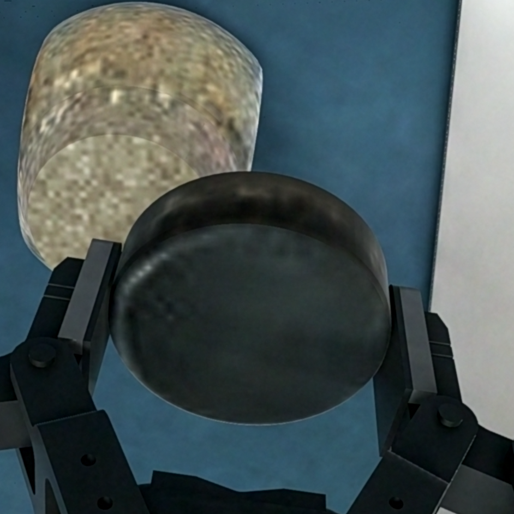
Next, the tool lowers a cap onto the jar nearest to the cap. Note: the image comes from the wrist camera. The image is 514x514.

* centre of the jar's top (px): (122, 223)
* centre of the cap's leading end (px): (252, 282)
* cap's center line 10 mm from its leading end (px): (250, 309)
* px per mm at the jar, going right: 3.5
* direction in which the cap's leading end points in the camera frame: [0.06, -0.66, 0.75]
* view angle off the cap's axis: 41 degrees
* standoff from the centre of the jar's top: 37 mm
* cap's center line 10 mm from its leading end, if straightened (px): (252, 304)
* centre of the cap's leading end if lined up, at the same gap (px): (99, 291)
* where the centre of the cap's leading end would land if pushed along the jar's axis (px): (255, 214)

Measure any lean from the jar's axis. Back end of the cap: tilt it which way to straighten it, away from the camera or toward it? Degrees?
Toward the camera, 10°

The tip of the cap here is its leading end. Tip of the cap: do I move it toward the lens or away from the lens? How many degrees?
Away from the lens, 10°

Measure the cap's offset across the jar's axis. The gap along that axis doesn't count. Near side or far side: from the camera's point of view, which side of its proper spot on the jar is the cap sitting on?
Near side
